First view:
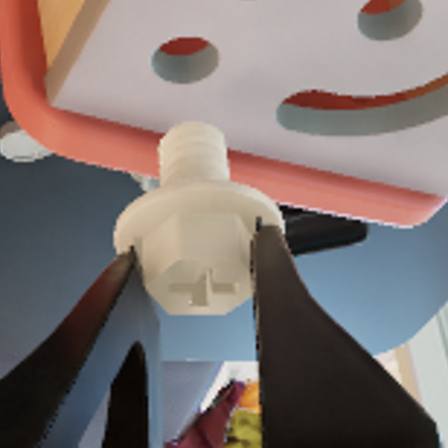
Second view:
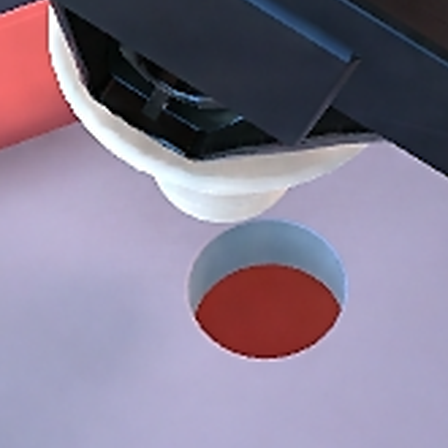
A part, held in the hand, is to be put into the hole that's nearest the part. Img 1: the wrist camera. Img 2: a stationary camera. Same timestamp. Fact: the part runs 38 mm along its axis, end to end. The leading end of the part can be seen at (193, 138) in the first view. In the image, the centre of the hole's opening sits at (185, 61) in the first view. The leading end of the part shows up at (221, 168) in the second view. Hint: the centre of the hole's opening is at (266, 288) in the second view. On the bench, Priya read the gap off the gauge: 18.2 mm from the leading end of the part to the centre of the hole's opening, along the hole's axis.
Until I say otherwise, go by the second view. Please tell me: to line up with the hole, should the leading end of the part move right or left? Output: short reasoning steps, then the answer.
Leading end at (221, 168), hole at (266, 288)
Gap along the axis ≈ 18.2 mm
Pushed straight in, it lands at (229, 259)
Its miss has a component of 34.9 px left
Scale that way ≈ 10.13 px/mm
Offset = 34.9 / 10.13 = 3.4 mm
Final answer: right

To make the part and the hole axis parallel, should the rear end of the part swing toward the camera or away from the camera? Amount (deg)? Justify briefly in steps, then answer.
If it were straight, the part would be seen about 30° from end-on
It's seen about 28° from end-on
Its rear end leans 30 - 28 = 2° toward the camera, so its leading end points away from the camera
Final answer: 2° away

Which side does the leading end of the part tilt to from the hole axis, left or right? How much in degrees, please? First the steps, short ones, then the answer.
Leading end at (221, 168)
10 mm back along its center line: (226, 117)
If it were straight, that would be at (217, 115)
The difference has a component of 8.8 px right
At about 10.79 px/mm, that's 8.8 / 10.79 = 0.8 mm
Its rear end leans asin(0.8 / 10) = 5° that way, so its leading end points left
Final answer: 5° left

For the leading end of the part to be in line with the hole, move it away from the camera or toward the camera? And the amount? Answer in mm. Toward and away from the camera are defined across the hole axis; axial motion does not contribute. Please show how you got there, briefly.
The second view: leading end at (221, 168), hole at (266, 288)
The first view: leading end at (193, 138), hole at (185, 61)
Let g be the gap along the axis, d the offset away from the second view's camera, and s the offset to the right in the second view
s ≈ -3.4 mm
In the second view it looks 11.6 mm out along the axis: 0.47 g + 0.88 d + 0.01 s = 11.6
In the first view it looks 16.7 mm out along the axis: 0.73 g + 0.45 d - 0.52 s = 16.7
Solving: g = 18.3 mm, d = 3.4 mm
Final answer: 3.4 mm toward
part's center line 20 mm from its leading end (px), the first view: (199, 211)
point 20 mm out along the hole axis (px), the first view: (194, 130)
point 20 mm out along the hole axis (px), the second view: (259, 188)
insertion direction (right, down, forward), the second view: [0.09, 0.48, 0.87]
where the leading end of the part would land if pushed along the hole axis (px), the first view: (185, 75)
